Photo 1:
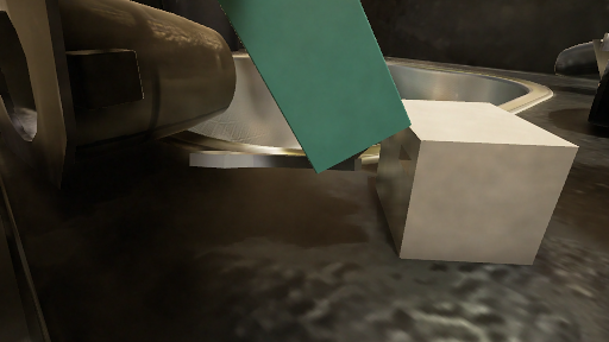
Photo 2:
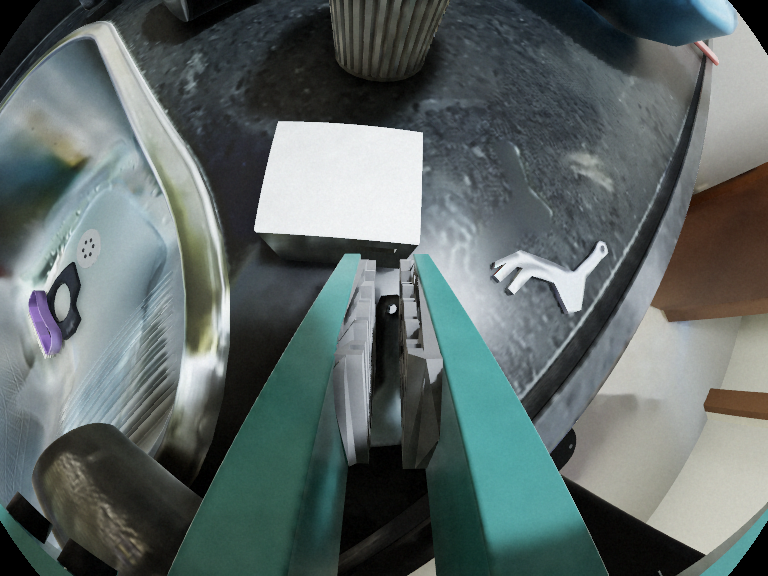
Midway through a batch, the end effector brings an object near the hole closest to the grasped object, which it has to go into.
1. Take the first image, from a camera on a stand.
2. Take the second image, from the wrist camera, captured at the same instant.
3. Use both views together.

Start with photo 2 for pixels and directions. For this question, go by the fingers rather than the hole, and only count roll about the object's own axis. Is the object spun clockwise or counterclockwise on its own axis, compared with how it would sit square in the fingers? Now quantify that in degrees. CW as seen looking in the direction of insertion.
13 deg counterclockwise
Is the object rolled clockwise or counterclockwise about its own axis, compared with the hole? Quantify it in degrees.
19 deg counterclockwise
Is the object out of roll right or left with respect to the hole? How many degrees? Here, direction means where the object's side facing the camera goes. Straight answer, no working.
19 deg left
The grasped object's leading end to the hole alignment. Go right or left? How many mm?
5.8 mm left
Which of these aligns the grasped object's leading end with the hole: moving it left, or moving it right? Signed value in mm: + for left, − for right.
5.8
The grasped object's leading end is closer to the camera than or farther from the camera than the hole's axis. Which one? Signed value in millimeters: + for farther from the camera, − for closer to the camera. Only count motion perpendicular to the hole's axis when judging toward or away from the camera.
0.0
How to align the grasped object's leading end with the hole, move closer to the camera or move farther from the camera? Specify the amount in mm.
0.0 mm
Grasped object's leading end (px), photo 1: (360,163)
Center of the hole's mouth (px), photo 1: (404,159)
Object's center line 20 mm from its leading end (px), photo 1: (284,160)
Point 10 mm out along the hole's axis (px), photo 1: (368,157)
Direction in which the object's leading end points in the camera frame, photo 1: [1.00, 0.04, -0.02]
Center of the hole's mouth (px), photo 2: (375,249)
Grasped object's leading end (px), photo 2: (393,294)
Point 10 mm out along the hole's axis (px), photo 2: (373,283)
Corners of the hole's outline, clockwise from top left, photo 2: (356,245), (396,249), (394,253), (356,250)
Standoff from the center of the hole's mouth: 12.7 mm
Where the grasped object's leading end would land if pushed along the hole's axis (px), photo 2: (396,251)
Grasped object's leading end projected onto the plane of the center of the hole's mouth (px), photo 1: (410,166)
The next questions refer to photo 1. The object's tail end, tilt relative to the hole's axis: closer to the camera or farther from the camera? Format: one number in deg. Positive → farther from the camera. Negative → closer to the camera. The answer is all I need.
0
